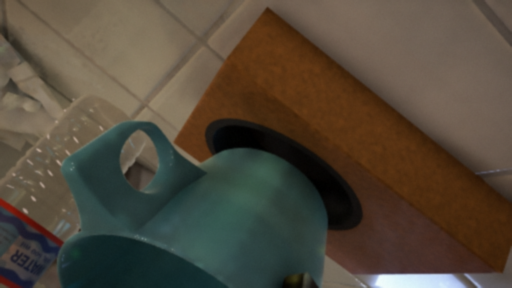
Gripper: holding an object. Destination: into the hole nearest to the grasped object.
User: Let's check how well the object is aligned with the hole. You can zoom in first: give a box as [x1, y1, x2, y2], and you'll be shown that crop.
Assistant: [160, 28, 420, 288]
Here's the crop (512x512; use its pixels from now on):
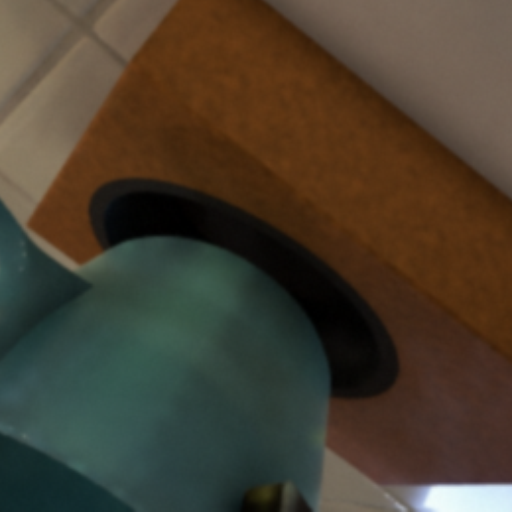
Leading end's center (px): (202, 345)
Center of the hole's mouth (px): (235, 297)
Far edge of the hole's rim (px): (207, 340)
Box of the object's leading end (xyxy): [85, 232, 330, 444]
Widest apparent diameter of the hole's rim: 316 px
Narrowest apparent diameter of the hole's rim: 122 px
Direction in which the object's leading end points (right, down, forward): [0.41, -0.53, 0.74]
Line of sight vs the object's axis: 48°
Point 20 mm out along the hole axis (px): (191, 367)
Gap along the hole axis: 14 mm
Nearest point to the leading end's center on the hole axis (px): (204, 346)
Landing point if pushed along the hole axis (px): (232, 295)

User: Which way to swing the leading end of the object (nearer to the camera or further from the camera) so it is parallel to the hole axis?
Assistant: Nearer
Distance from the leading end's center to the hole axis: 1 mm
